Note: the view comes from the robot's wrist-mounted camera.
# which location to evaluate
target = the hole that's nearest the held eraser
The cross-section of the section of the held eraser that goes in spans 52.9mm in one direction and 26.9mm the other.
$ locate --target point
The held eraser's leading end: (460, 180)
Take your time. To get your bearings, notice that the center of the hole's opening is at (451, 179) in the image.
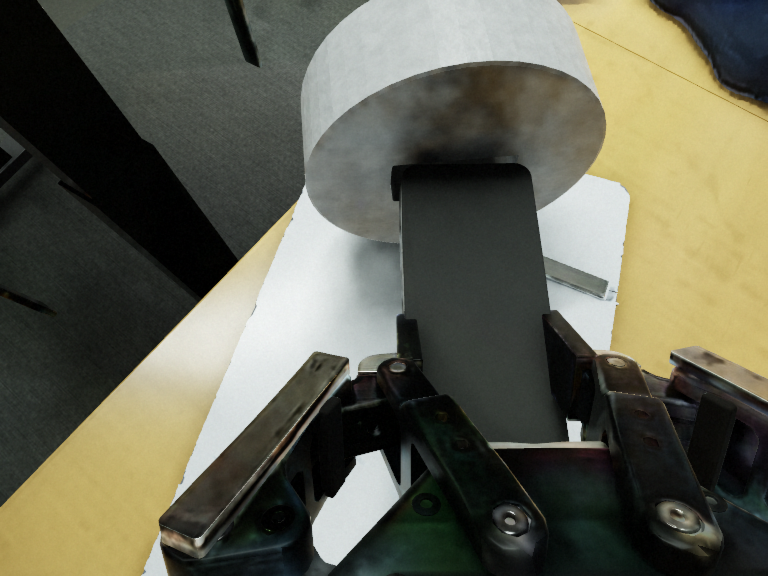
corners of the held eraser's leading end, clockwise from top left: (407, 163), (523, 161), (507, 195), (404, 197)
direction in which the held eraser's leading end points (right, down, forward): [-0.01, -0.94, 0.33]
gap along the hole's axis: 5 mm
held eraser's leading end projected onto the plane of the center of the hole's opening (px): (458, 170)
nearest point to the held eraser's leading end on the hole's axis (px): (453, 189)
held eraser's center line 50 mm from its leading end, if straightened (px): (482, 290)
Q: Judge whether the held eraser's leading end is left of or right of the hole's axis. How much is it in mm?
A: right, 4 mm
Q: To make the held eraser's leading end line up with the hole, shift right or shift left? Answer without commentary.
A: left
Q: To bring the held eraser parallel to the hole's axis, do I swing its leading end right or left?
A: left
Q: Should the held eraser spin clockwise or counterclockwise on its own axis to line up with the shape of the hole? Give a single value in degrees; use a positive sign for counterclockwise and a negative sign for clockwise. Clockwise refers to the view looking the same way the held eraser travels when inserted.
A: -0.9
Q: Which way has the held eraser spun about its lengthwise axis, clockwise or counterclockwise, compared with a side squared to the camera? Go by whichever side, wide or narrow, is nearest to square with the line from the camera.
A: clockwise
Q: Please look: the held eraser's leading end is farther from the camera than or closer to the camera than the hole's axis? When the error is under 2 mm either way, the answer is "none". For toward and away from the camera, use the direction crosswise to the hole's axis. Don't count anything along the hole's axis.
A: closer
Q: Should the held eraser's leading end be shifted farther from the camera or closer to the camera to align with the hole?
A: farther
